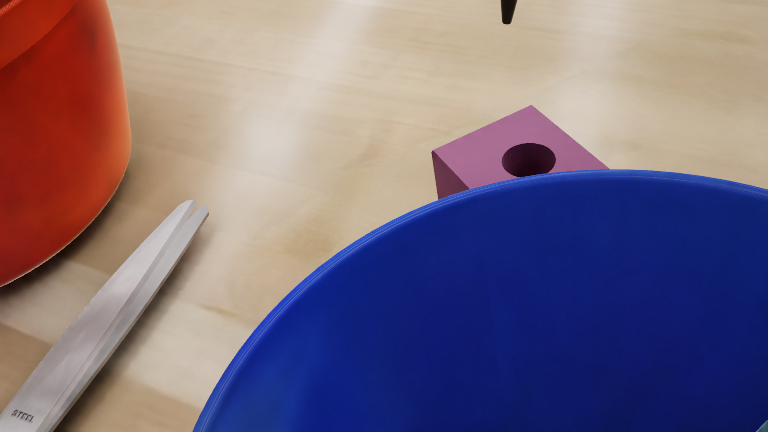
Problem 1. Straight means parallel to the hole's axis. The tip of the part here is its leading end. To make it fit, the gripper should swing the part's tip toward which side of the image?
Right
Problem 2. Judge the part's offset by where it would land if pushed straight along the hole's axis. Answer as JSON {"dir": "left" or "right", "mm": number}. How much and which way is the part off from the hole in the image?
{"dir": "left", "mm": 3.0}
